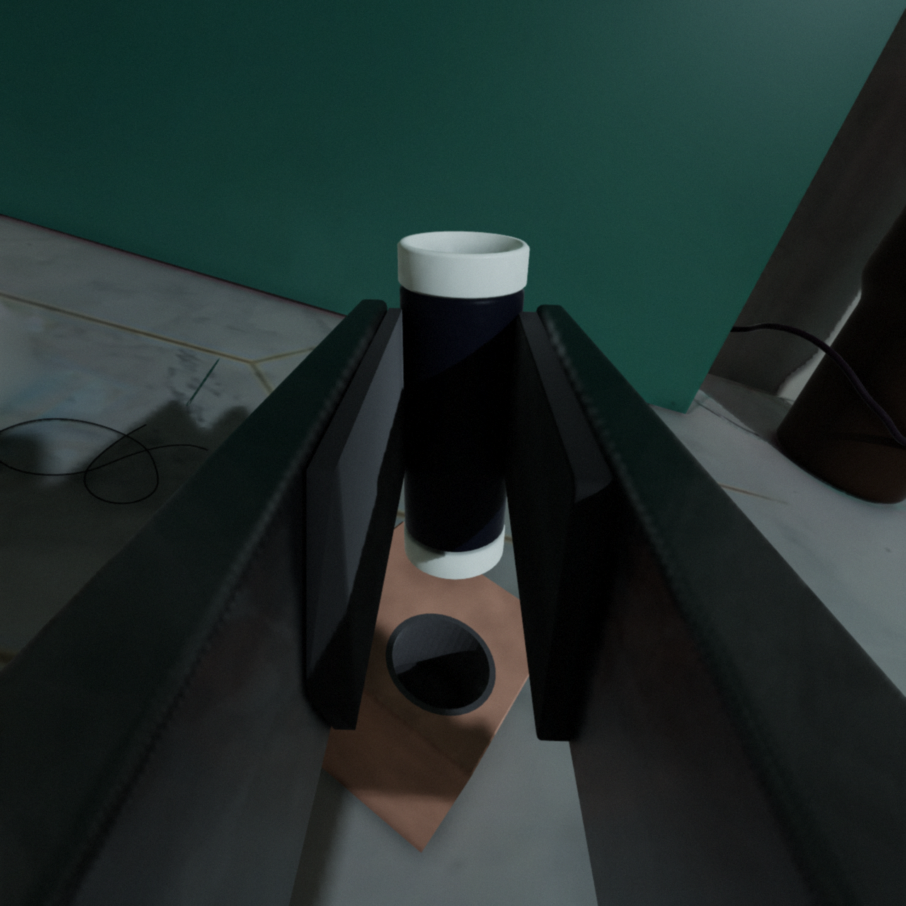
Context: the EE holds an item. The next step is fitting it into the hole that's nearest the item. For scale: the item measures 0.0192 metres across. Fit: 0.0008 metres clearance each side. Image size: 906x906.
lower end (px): x=453, y=547
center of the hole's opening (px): x=441, y=660
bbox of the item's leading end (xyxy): [404, 517, 502, 581]
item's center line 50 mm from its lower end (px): x=462, y=289
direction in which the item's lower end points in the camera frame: [-0.02, 0.86, 0.50]
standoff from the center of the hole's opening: 22.6 mm
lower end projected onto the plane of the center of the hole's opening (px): x=423, y=619

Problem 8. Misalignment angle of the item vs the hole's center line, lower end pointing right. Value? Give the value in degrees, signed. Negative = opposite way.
16

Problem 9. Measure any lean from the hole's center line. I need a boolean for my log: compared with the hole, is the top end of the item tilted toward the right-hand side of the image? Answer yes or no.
no

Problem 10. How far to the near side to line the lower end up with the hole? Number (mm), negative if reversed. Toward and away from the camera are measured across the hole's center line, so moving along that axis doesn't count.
7.6

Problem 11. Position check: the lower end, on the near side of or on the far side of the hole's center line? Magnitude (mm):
far side, 7.6 mm
